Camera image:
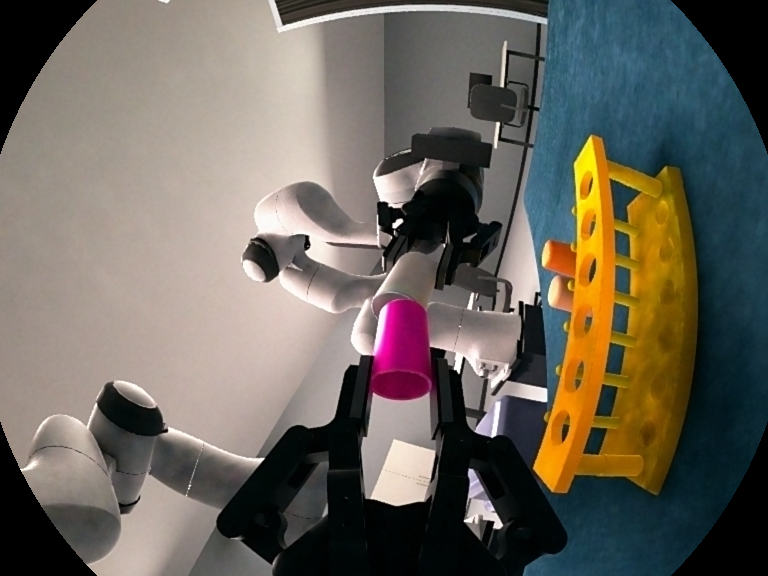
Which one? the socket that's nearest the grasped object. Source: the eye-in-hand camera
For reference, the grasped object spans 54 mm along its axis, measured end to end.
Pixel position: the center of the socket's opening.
(396, 312)
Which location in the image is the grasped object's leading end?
(403, 313)
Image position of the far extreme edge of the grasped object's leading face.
(398, 326)
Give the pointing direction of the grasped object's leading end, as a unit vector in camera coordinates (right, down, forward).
[0.07, -0.65, 0.75]
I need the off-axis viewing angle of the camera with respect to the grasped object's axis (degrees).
46
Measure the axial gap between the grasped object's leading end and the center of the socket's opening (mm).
4
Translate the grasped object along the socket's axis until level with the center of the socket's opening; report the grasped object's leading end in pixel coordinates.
(405, 309)
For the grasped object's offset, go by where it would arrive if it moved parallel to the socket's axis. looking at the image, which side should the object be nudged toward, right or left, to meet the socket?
left
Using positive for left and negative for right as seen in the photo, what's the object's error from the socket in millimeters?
-4 mm
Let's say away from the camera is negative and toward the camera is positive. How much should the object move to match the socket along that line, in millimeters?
-6 mm
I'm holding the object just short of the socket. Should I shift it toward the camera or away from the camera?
I should shift it away from the camera.
